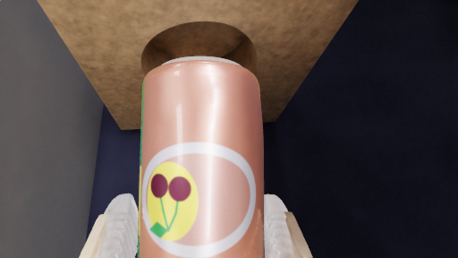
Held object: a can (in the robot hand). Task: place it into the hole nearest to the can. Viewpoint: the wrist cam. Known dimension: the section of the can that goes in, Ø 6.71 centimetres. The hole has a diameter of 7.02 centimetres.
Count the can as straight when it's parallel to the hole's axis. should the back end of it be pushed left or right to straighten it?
right

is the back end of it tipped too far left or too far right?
left

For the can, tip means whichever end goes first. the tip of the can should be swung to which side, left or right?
left

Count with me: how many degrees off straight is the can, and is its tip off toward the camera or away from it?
17 degrees, toward the camera.

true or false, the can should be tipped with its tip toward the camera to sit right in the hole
false

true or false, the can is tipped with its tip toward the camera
true

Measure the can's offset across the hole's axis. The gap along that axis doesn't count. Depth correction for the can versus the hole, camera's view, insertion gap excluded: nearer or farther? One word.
farther

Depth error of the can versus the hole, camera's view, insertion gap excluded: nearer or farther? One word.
nearer
